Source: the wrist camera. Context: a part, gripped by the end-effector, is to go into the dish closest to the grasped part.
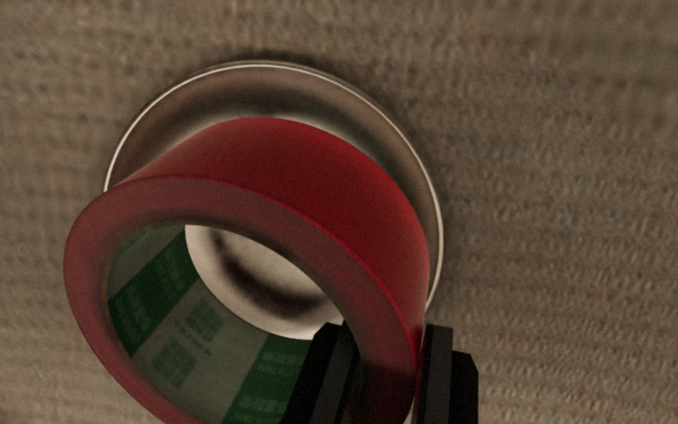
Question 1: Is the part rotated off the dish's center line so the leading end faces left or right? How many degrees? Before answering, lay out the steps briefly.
Leading end at (281, 259)
30 mm back along its center line: (246, 315)
If it were straight, that would be at (259, 296)
The difference has a component of 15.3 px left
At about 3.33 px/mm, that's 15.3 / 3.33 = 4.6 mm
Its tail end leans asin(4.6 / 30) = 9° that way, so its leading end points right
Answer: 9 degrees right

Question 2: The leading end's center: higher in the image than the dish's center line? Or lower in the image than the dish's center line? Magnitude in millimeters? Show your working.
Leading end at (281, 259), dish at (264, 247)
Gap along the axis ≈ 18.9 mm
Pushed straight in, it lands at (291, 241)
Its miss has a component of 7.4 px toward the top of the picture
Scale that way ≈ 2.4 px/mm
Offset = 7.4 / 2.4 = 3.1 mm
Answer: 3.1 mm higher

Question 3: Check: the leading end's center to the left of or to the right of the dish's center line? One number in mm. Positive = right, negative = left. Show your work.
Leading end at (281, 259), dish at (264, 247)
Gap along the axis ≈ 18.9 mm
Pushed straight in, it lands at (291, 241)
Its miss has a component of 27.0 px right
Scale that way ≈ 2.49 px/mm
Offset = 27.0 / 2.49 = 10.8 mm
Answer: 10.8

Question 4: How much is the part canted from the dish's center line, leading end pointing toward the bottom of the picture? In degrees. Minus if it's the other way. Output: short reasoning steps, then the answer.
Leading end at (281, 259)
30 mm back along its center line: (246, 315)
If it were straight, that would be at (259, 296)
The difference has a component of 21.0 px toward the bottom of the picture
At about 3.09 px/mm, that's 21.0 / 3.09 = 6.8 mm
Its tail end leans asin(6.8 / 30) = 13° that way, so its leading end points toward the top of the picture
Answer: -13
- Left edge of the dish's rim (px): (106, 240)
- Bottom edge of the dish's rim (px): (270, 390)
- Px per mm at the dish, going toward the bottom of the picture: 2.4
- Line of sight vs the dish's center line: 25 degrees
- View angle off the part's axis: 40 degrees
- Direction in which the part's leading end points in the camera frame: [0.28, -0.50, 0.82]
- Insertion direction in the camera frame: [0.13, -0.30, 0.94]
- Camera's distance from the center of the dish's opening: 17.9 cm
